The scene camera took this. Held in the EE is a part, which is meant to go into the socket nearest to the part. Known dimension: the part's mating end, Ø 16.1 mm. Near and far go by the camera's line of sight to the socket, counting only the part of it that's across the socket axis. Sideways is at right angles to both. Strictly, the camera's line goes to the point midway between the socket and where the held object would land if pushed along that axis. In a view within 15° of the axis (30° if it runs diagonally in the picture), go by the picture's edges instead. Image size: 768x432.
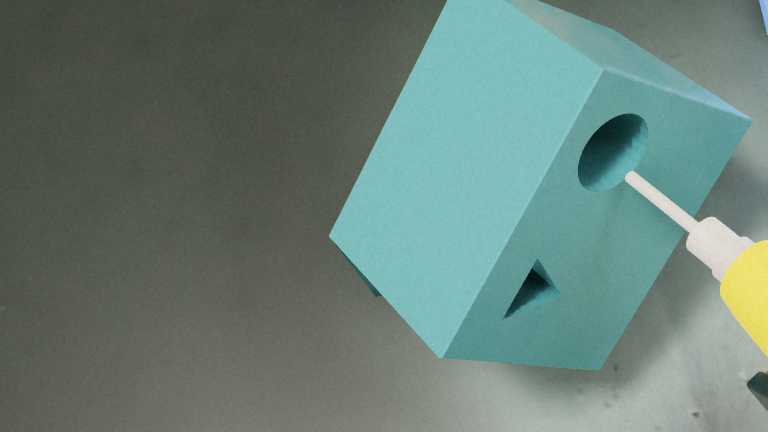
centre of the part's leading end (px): (629, 176)
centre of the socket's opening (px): (613, 153)
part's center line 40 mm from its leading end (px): (755, 276)
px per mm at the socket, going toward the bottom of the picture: 4.4
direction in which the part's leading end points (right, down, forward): [-0.53, -0.55, 0.64]
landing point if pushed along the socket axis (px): (624, 171)

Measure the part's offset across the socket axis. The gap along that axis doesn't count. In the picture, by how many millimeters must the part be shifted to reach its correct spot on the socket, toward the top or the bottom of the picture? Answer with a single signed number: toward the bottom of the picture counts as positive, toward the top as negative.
-2 mm

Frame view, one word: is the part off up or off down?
down

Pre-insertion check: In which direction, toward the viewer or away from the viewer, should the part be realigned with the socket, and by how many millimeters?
Toward the viewer, 8 mm

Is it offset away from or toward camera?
Away

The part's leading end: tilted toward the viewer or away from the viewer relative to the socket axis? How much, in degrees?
toward, 3°

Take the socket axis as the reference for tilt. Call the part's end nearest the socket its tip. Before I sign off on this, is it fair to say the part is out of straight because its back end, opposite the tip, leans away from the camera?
Yes
